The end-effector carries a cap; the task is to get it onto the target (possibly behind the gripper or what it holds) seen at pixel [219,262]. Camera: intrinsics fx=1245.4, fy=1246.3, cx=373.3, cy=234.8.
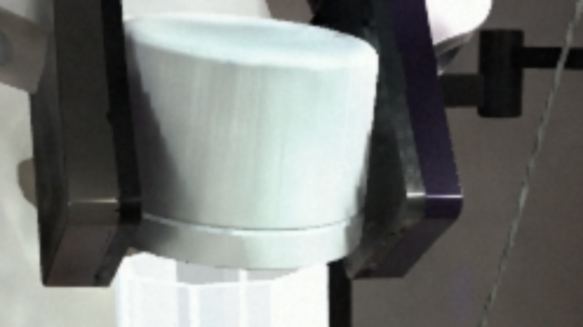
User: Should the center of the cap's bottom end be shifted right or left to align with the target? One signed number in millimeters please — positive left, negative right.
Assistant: 1.5
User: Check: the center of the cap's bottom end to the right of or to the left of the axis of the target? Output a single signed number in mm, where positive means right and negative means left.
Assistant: 1.5
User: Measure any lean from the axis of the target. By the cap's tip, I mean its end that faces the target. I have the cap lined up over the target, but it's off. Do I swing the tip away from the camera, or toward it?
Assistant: Toward the camera.
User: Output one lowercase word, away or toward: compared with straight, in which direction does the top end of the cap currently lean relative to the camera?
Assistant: toward
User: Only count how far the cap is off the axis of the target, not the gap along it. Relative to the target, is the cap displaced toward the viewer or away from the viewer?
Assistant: Toward the viewer
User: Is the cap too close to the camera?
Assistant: Yes.
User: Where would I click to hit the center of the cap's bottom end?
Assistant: (230, 226)
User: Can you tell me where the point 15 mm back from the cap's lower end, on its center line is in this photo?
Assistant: (241, 103)
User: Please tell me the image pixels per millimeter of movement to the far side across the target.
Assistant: 1.6
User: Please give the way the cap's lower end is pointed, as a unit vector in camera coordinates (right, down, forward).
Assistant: [-0.12, 0.95, 0.29]
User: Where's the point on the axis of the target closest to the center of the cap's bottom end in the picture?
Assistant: (218, 223)
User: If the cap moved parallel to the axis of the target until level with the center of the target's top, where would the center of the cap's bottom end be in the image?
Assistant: (231, 265)
